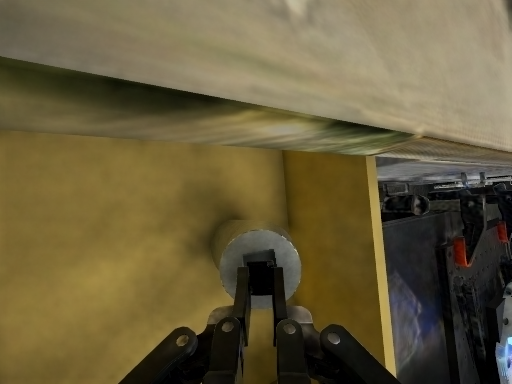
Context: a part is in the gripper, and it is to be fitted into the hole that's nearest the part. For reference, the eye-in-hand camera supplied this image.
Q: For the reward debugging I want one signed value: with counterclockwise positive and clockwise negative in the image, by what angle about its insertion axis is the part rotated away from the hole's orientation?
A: -9°

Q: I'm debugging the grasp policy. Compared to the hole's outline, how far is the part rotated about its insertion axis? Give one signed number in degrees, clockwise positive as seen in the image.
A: 9°

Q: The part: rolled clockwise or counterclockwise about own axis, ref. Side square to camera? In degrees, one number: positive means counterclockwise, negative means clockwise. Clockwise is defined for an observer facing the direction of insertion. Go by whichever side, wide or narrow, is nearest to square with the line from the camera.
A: 0

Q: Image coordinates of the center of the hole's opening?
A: (260, 270)

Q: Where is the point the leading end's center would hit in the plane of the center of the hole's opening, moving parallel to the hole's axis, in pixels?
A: (260, 273)

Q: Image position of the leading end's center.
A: (259, 275)

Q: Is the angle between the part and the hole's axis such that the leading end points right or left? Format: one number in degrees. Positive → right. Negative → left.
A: -2

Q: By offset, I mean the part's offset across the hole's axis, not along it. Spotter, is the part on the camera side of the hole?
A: No

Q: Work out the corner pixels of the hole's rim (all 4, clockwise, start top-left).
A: (239, 254), (273, 248), (280, 286), (246, 291)

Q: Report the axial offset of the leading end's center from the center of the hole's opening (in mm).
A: 4.1 mm

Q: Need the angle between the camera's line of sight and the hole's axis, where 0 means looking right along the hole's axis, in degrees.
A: 21 deg

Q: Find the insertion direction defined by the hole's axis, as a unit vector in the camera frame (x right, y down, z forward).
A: [0.04, -0.07, 1.00]

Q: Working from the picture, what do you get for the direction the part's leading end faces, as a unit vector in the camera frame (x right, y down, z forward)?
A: [0.01, -0.14, 0.99]

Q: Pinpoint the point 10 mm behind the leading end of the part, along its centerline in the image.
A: (259, 283)

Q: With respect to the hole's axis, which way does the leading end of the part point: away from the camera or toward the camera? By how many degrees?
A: toward, 4 deg

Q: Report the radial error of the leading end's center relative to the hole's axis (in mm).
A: 1.9 mm
